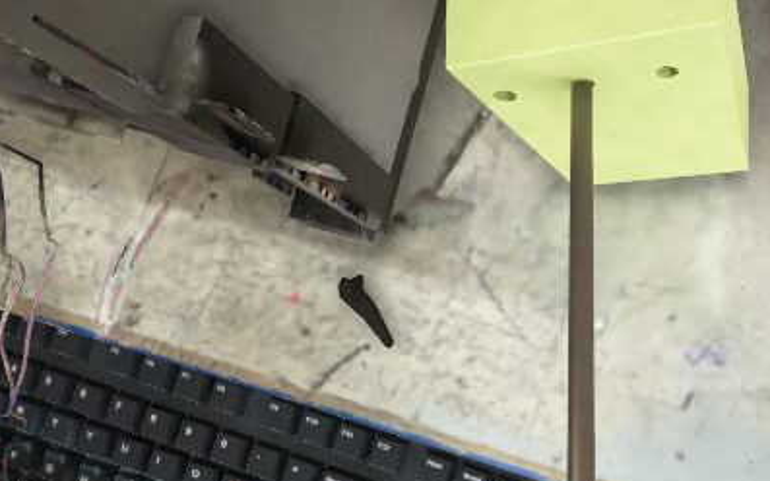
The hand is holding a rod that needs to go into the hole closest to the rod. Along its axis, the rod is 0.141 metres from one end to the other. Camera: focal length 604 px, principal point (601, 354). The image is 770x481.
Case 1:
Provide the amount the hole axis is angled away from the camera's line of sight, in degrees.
63.4
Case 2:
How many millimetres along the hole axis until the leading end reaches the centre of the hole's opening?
2.1 mm
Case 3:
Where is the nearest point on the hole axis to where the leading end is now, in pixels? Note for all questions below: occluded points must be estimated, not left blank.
(582, 92)
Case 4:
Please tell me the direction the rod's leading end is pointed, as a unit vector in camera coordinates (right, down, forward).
[-0.01, -0.94, 0.35]
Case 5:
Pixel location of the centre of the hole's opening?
(582, 84)
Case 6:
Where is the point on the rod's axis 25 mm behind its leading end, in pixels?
(581, 172)
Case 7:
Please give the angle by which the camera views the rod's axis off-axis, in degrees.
45.6
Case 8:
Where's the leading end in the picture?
(581, 89)
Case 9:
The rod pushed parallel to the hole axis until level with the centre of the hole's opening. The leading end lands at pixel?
(581, 81)
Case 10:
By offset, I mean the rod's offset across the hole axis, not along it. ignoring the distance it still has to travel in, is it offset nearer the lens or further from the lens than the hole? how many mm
nearer the lens, 1.7 mm
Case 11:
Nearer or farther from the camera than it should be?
nearer
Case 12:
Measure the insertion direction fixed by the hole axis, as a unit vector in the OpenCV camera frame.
[0.01, -1.00, 0.04]
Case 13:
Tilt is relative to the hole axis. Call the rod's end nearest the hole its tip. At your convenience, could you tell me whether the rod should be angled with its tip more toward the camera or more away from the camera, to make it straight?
Toward
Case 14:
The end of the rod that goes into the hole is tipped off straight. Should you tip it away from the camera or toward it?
toward
